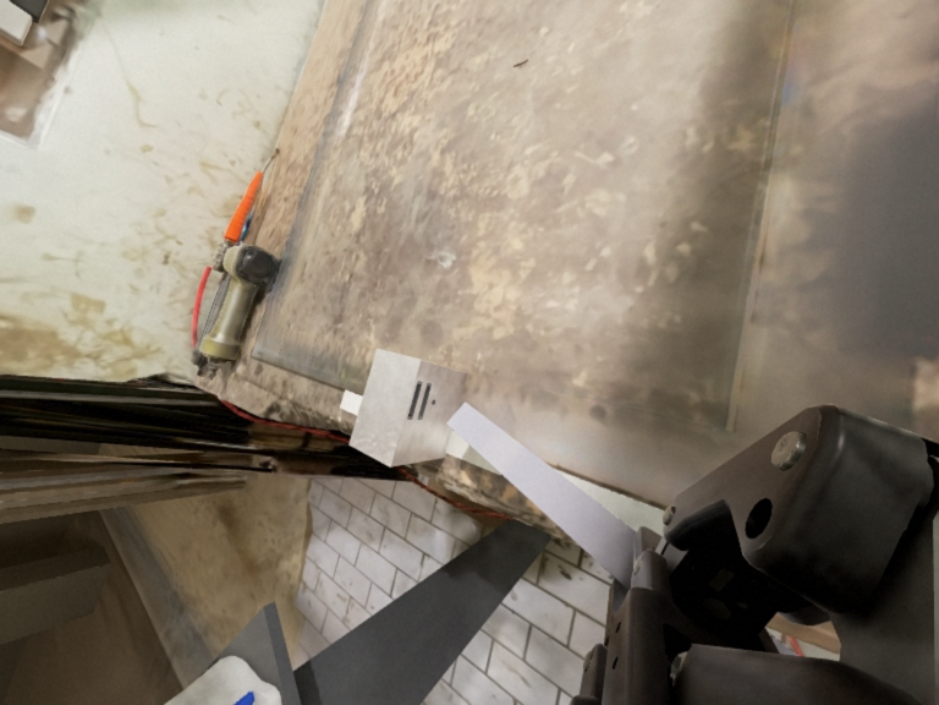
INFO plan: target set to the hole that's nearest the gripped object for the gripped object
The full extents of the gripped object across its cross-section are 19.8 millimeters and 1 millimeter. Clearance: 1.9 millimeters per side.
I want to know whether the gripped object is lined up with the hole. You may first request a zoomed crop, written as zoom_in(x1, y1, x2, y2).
zoom_in(390, 320, 570, 500)
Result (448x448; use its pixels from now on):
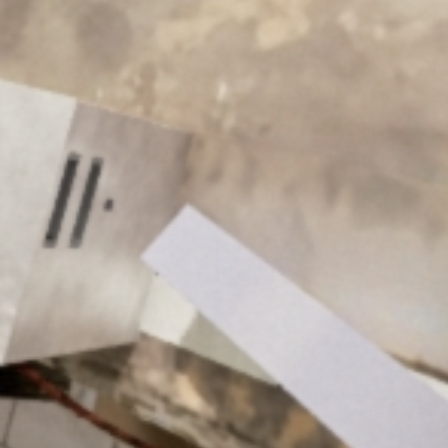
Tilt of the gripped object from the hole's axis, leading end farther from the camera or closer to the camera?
Farther
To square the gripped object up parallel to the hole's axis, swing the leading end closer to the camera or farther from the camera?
Closer
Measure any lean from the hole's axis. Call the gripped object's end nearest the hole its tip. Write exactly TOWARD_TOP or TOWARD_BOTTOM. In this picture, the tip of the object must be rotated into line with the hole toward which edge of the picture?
TOWARD_BOTTOM
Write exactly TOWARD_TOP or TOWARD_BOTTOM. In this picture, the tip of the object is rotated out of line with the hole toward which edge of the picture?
TOWARD_TOP
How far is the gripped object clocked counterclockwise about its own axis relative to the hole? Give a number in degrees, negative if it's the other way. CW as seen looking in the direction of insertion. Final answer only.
-25
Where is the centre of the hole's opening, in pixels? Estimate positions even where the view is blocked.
(86, 202)
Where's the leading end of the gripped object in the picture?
(164, 231)
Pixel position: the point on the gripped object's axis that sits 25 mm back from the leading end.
(221, 277)
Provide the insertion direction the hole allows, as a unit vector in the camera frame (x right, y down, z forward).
[-0.84, -0.18, 0.52]
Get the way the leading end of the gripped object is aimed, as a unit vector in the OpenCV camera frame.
[-0.61, -0.34, 0.72]
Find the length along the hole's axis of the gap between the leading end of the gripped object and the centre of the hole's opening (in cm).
2.9
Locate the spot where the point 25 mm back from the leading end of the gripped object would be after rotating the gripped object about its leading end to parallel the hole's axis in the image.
(242, 257)
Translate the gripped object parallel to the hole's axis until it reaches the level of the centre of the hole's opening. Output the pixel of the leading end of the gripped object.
(85, 204)
